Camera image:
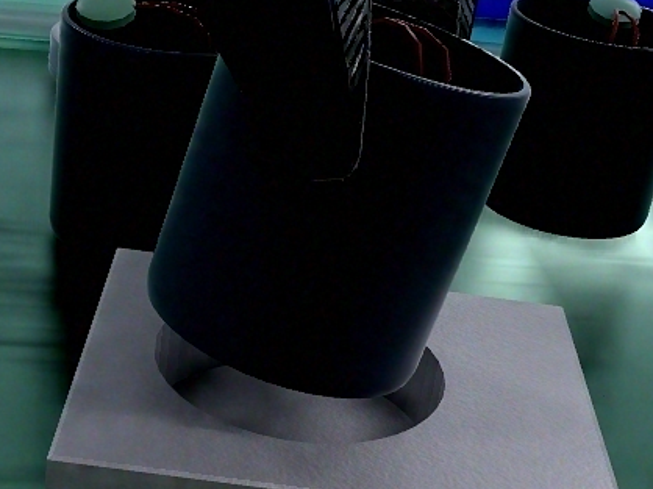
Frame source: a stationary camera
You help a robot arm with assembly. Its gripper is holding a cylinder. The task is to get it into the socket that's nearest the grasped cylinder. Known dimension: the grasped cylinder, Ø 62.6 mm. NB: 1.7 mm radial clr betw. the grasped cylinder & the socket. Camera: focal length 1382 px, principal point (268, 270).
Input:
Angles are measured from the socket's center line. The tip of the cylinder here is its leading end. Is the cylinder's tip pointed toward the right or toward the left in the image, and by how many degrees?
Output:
Toward the left, 11°
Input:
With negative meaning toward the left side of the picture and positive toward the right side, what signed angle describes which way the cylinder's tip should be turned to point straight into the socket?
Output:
+11°
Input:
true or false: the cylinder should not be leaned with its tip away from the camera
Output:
false
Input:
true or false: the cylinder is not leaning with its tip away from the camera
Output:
true
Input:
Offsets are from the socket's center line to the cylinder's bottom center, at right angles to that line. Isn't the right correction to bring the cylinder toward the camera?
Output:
No
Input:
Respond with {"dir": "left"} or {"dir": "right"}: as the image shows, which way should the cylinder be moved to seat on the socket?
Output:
{"dir": "right"}
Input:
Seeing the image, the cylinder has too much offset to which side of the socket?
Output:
The left
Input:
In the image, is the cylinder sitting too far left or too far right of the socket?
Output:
Left
